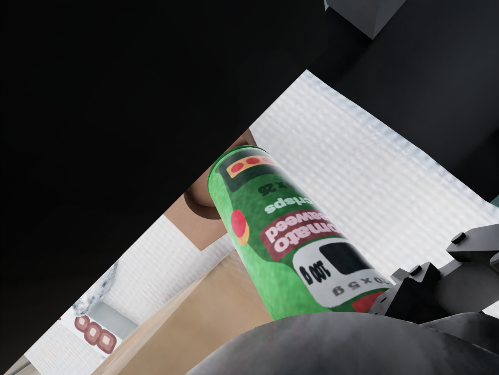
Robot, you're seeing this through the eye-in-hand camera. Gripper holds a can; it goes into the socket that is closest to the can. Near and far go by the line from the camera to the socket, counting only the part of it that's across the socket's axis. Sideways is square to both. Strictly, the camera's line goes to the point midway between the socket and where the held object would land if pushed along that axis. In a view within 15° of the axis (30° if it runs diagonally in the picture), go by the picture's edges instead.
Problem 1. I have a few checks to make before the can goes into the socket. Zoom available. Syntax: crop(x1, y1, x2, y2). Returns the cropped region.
crop(120, 115, 380, 375)
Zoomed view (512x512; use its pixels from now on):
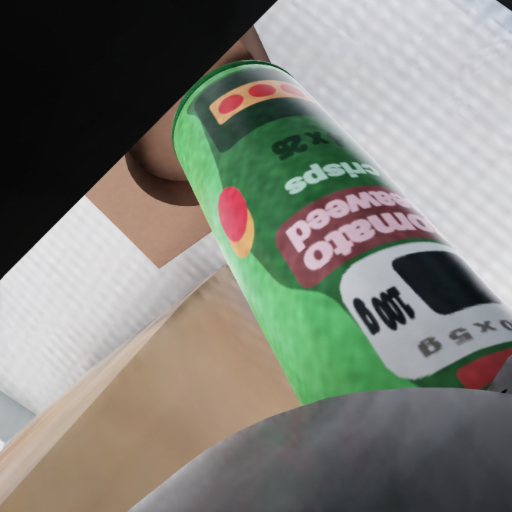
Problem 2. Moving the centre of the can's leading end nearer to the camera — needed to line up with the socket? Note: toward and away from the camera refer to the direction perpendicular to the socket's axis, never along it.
no
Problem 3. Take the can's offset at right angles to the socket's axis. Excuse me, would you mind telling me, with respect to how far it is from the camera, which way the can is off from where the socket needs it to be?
Too near the camera
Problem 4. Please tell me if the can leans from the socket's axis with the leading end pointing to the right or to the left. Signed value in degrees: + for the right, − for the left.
-4
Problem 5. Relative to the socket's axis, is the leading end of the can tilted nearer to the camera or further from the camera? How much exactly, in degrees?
8° nearer
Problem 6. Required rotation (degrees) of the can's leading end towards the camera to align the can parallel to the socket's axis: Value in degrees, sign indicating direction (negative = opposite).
-8
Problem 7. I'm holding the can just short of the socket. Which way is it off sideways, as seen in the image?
Right.
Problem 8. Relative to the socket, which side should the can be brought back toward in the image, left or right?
Left
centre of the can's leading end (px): [239, 123]
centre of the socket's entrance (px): [195, 146]
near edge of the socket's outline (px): [166, 86]
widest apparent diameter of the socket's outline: 140 px
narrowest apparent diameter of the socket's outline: 122 px
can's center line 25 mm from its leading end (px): [257, 150]
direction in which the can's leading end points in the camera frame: [-0.34, -0.50, 0.80]
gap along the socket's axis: 13.4 mm
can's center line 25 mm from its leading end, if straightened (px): [251, 145]
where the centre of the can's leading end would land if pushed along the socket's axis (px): [233, 113]
